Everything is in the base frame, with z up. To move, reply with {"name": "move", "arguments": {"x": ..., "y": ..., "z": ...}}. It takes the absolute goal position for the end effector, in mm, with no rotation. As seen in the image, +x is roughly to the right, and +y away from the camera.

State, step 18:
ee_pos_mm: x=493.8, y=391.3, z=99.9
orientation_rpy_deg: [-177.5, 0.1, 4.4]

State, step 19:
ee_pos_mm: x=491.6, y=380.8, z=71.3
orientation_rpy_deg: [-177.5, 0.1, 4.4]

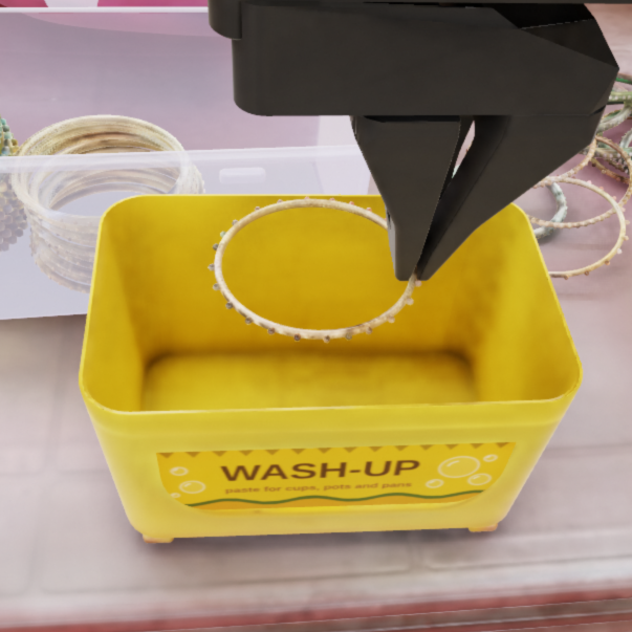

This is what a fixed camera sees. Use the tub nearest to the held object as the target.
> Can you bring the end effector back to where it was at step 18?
{"name": "move", "arguments": {"x": 493.8, "y": 391.3, "z": 99.9}}
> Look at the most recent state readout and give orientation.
[-177.5, 0.1, 4.4]
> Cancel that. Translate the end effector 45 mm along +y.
{"name": "move", "arguments": {"x": 491.6, "y": 425.8, "z": 71.3}}
